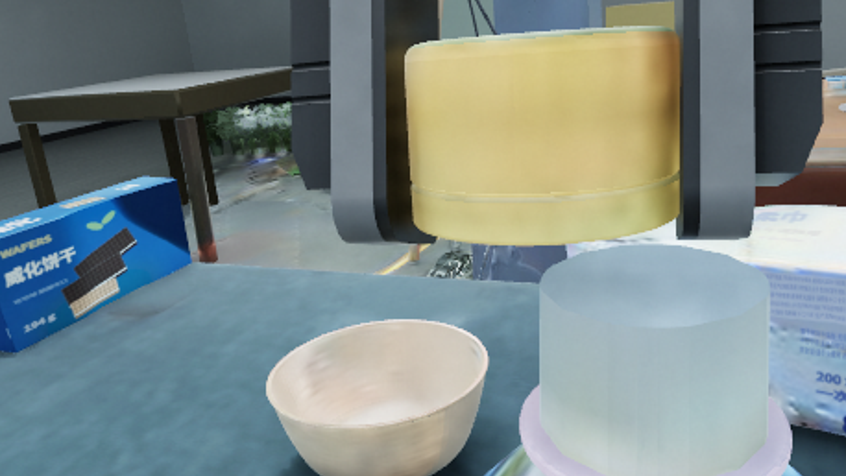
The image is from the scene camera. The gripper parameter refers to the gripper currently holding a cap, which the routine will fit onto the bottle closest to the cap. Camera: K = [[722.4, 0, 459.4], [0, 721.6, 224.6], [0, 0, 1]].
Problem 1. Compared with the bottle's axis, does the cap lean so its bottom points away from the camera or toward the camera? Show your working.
If it were straight, the cap would be seen about 74° from end-on
It's seen about 78° from end-on
Its back end leans 78 - 74 = 4° away from the camera, so its bottom points toward the camera
So: Toward
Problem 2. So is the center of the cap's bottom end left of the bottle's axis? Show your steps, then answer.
Bottom at (544, 213), bottle at (650, 279)
Gap along the axis ≈ 8.9 mm
Pushed straight on, it lands at (547, 280)
Its miss has a component of 102.7 px left
Scale that way ≈ 8.17 px/mm
Offset = 102.7 / 8.17 = 12.6 mm
So: Yes
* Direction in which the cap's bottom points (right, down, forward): [0.06, 0.97, 0.22]
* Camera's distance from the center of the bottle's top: 9.2 cm
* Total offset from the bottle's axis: 12.6 mm
